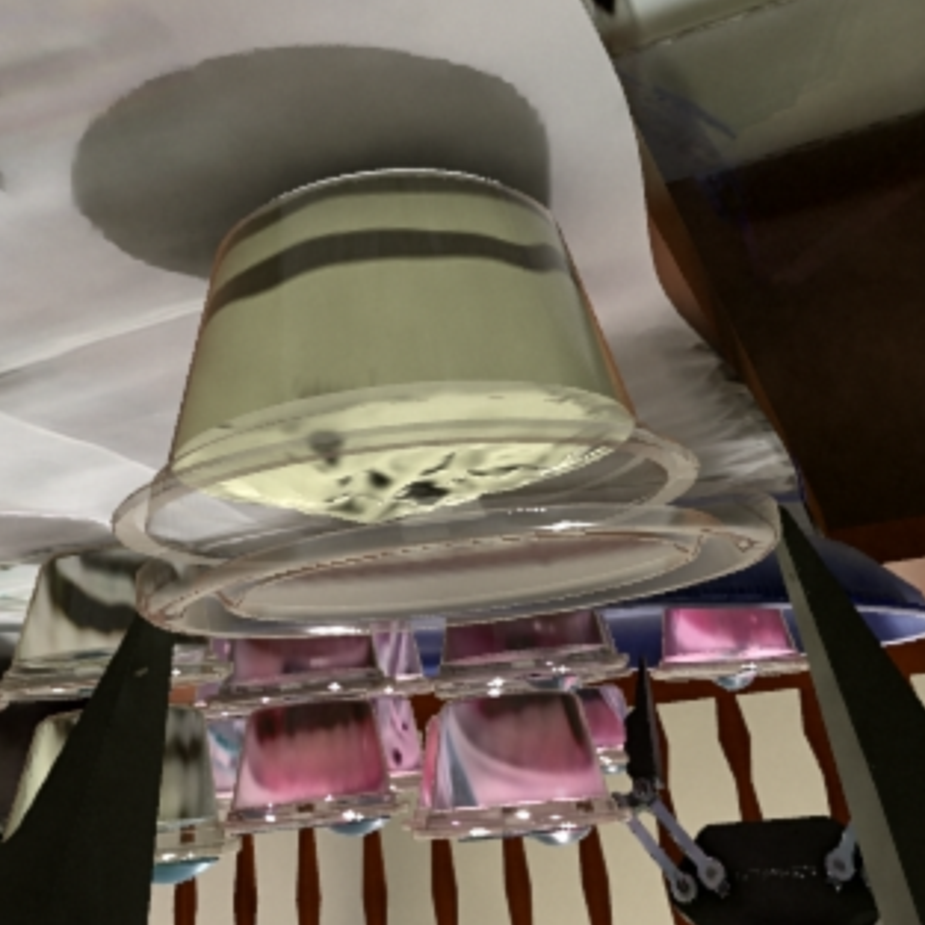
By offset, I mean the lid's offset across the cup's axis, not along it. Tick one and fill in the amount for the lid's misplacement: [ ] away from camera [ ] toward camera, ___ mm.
Toward camera, 5.8 mm

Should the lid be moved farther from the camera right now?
Yes

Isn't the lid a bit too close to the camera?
Yes

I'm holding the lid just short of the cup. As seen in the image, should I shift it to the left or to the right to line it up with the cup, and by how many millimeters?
To the left, 5.9 mm

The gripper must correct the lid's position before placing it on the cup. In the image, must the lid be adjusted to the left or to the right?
To the left

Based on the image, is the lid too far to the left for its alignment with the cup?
No
